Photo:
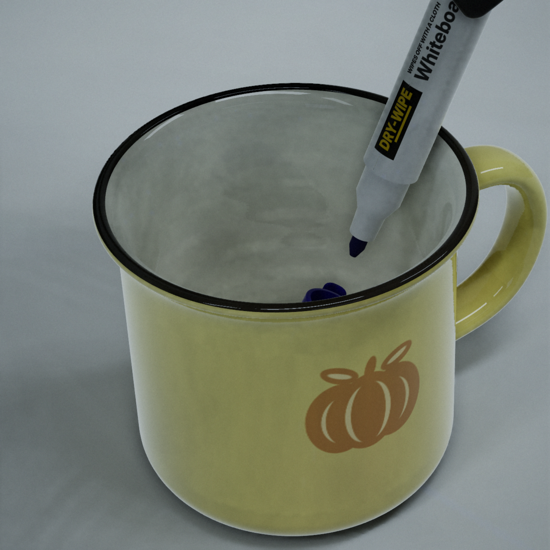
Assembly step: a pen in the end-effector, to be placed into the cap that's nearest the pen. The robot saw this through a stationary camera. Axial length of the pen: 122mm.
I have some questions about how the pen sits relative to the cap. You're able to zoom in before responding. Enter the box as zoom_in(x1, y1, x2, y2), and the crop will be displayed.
zoom_in(250, 180, 440, 370)
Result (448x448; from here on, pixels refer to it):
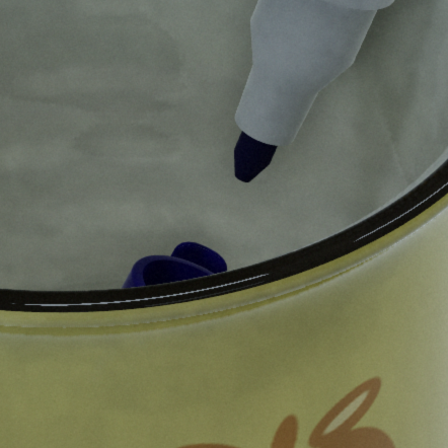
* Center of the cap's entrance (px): [194, 295]
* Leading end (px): [241, 180]
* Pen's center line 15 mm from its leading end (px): [288, 72]
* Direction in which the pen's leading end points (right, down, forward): [-0.32, 0.80, 0.50]
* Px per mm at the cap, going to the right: 8.7
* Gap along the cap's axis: 13 mm
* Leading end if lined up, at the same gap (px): [245, 204]
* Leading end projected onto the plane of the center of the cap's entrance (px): [190, 271]
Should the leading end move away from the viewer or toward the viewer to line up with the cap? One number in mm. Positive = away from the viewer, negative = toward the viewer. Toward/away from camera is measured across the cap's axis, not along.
-5
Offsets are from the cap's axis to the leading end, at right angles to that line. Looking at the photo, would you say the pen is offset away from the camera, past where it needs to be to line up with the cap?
Yes
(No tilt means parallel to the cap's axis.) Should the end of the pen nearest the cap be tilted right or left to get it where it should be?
left
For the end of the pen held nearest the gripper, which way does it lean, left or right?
left
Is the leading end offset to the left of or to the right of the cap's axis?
Left
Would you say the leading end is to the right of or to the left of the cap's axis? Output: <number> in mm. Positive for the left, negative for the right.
+2
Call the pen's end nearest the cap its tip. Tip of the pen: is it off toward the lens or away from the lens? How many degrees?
Away from the lens, 4.3°
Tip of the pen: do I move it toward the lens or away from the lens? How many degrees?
Toward the lens, 4.3°
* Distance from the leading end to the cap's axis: 5 mm
